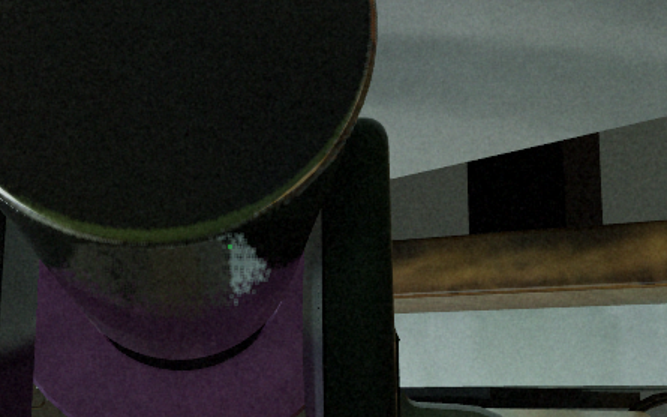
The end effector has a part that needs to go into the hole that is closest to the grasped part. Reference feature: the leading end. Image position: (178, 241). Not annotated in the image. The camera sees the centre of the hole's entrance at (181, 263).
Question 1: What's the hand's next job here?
Swing the part's back end 3° toward the bottom of the picture, pivoting on its leading end. Then slide it straight in.

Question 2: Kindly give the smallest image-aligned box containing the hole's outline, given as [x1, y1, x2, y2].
[76, 159, 287, 369]

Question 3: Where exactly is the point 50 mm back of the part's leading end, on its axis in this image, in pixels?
(164, 141)

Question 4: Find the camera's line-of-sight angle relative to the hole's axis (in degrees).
7°

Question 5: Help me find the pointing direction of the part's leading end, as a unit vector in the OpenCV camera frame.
[0.03, 0.19, 0.98]

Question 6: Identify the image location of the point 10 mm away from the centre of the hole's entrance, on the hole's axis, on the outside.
(181, 255)

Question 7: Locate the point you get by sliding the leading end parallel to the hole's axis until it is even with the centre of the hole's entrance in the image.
(179, 267)

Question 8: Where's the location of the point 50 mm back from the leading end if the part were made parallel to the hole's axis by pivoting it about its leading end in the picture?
(175, 170)
